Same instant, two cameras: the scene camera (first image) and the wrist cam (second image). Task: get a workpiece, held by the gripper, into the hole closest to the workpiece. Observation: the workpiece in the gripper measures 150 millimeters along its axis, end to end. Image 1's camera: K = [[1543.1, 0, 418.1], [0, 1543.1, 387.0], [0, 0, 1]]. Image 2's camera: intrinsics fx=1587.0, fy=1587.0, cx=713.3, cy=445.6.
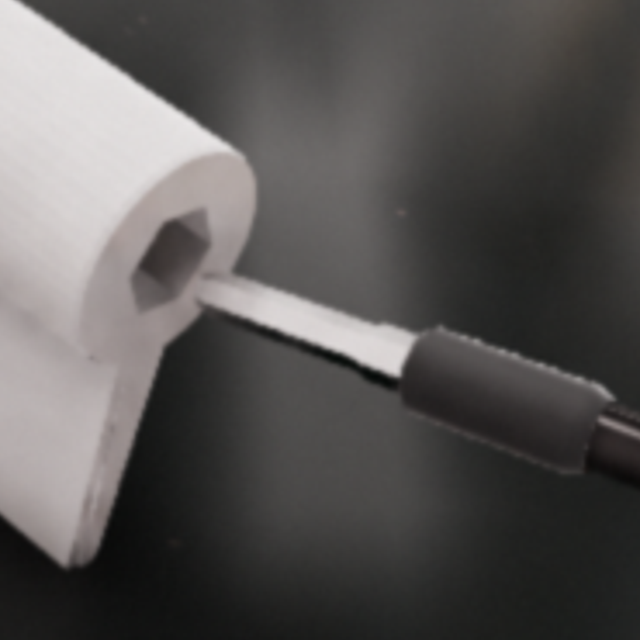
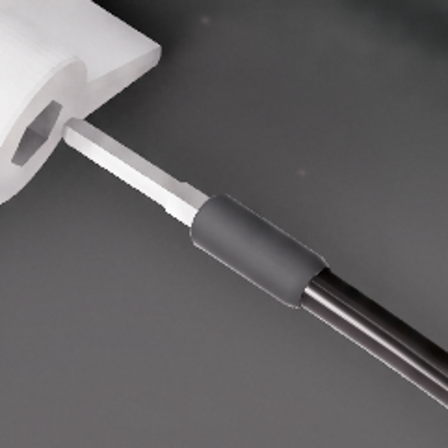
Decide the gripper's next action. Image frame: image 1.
Swing the workpiece's tail end 13° toward the bottom of the picture and 4° further from the camera, pivoting on its leading end. Move the workpiece 3 mm nearer to the camera. Then slide it straight in.
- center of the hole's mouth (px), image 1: [171, 261]
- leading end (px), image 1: [202, 288]
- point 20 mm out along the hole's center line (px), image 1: [358, 396]
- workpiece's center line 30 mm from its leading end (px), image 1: [527, 410]
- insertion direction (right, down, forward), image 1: [-0.77, -0.55, 0.31]
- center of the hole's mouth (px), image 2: [37, 133]
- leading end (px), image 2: [68, 126]
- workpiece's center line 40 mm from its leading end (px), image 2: [341, 310]
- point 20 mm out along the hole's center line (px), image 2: [187, 226]
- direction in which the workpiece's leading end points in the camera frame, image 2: [-0.83, -0.55, 0.06]
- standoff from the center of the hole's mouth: 2 mm
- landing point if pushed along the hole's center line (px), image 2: [51, 115]
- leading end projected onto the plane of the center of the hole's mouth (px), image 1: [182, 273]
